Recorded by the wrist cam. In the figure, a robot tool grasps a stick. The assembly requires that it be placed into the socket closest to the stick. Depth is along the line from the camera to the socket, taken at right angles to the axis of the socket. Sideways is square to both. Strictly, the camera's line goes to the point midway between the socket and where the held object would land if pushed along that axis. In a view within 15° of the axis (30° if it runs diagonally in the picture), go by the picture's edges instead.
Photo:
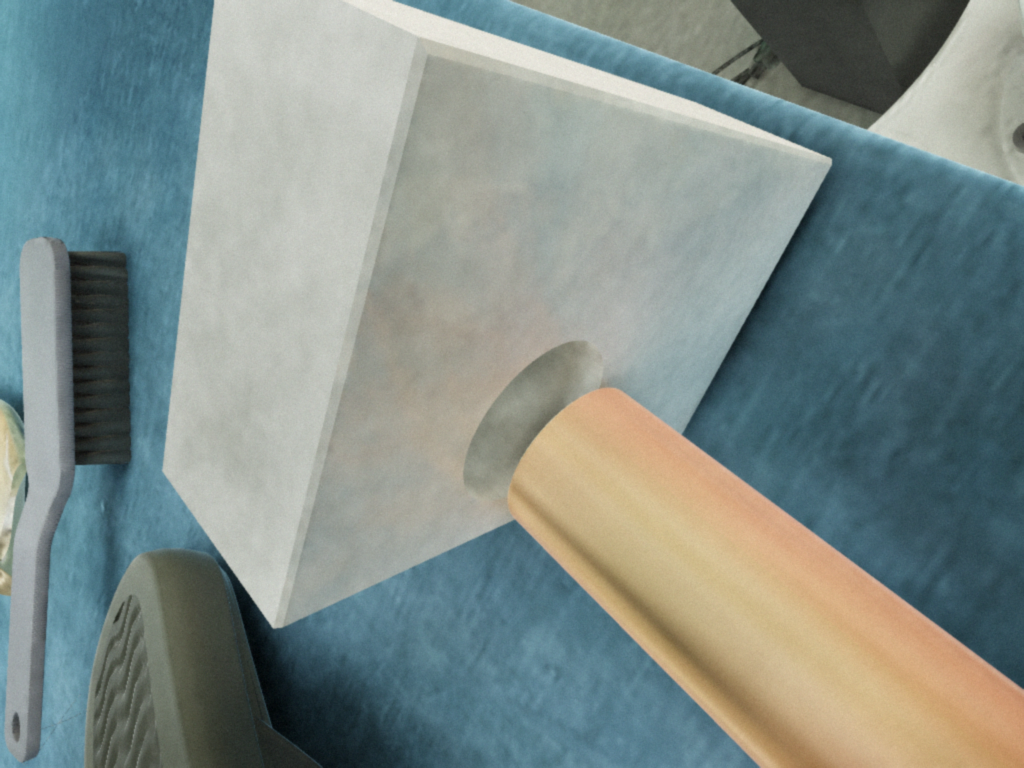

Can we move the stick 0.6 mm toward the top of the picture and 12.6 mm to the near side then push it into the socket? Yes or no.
Yes. It's already straight, so go ahead.
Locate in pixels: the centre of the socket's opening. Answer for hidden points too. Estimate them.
(537, 423)
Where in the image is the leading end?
(567, 453)
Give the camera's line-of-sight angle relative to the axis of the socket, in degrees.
64
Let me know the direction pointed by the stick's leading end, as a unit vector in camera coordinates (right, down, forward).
[-0.66, -0.55, 0.51]
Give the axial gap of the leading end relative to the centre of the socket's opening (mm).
0.8
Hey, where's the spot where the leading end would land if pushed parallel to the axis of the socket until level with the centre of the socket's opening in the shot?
(563, 450)
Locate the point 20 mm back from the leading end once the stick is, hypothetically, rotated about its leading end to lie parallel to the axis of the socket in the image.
(675, 542)
